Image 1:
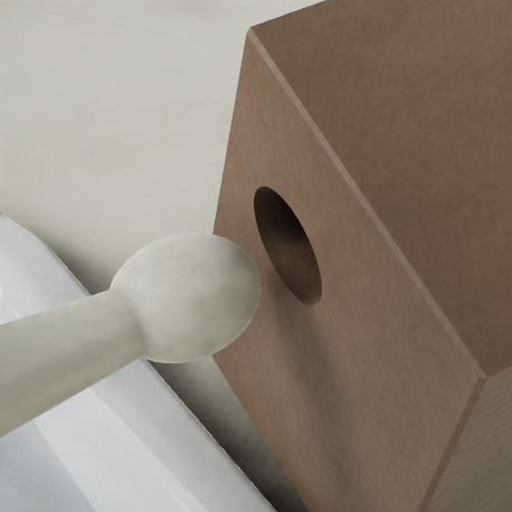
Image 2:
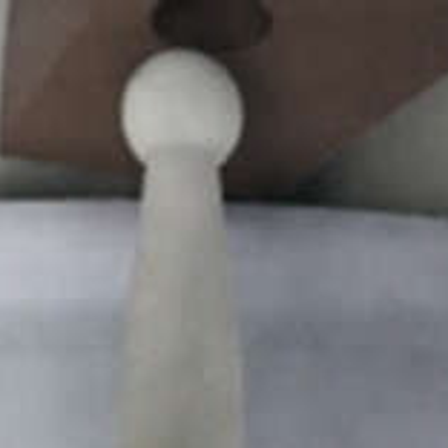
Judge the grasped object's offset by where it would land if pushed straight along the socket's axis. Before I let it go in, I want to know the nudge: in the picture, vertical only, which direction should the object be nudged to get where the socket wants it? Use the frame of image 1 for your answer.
Up
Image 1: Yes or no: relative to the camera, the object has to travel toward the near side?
Yes
